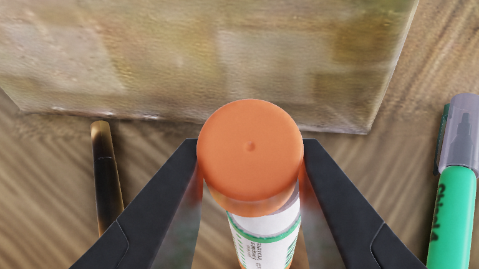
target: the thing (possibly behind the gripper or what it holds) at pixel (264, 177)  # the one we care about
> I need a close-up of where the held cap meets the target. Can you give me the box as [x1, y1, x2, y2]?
[150, 70, 320, 240]
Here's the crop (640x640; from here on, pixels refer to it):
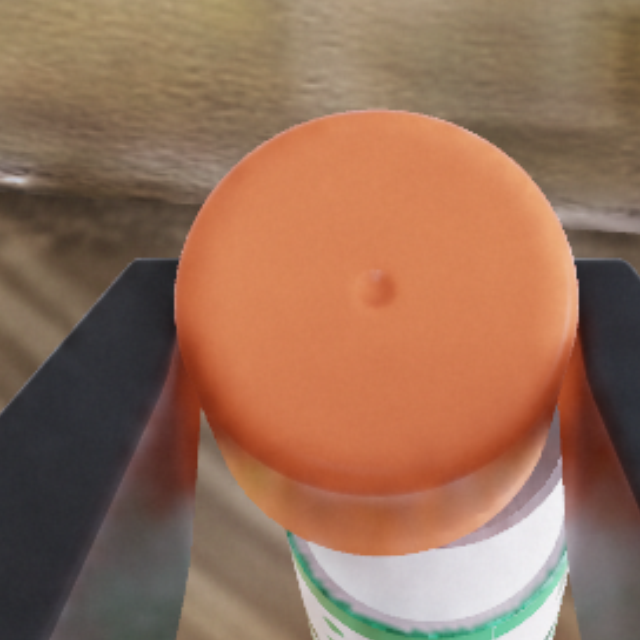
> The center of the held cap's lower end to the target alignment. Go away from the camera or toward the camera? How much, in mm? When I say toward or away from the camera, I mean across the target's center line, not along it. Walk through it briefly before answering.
Lower end at (380, 384), target at (429, 404)
Gap along the axis ≈ 3.0 mm
Pushed straight on, it lands at (381, 400)
Its miss has a component of 6.5 px away from the camera
Scale that way ≈ 12.12 px/mm
Offset = 6.5 / 12.12 = 0.5 mm
So: Toward, 0.5 mm
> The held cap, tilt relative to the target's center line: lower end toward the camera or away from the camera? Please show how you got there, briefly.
Lower end at (380, 384)
20 mm back along its center line: (375, 303)
If it were straight, that would be at (371, 263)
The difference has a component of 38.8 px toward the camera
At about 13.91 px/mm, that's 38.8 / 13.91 = 2.8 mm
Its upper end leans asin(2.8 / 20) = 8° that way, so its lower end points away from the camera
So: Away
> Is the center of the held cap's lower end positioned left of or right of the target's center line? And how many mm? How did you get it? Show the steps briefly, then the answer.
Lower end at (380, 384), target at (429, 404)
Gap along the axis ≈ 3.0 mm
Pushed straight on, it lands at (381, 400)
Its miss has a component of 47.2 px left
Scale that way ≈ 13.12 px/mm
Offset = 47.2 / 13.12 = 3.6 mm
So: Left, 3.6 mm
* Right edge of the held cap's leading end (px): (553, 378)
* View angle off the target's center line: 22°
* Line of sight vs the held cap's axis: 15°
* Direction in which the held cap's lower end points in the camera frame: [0.04, 0.34, 0.94]
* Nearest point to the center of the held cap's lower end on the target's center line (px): (429, 389)
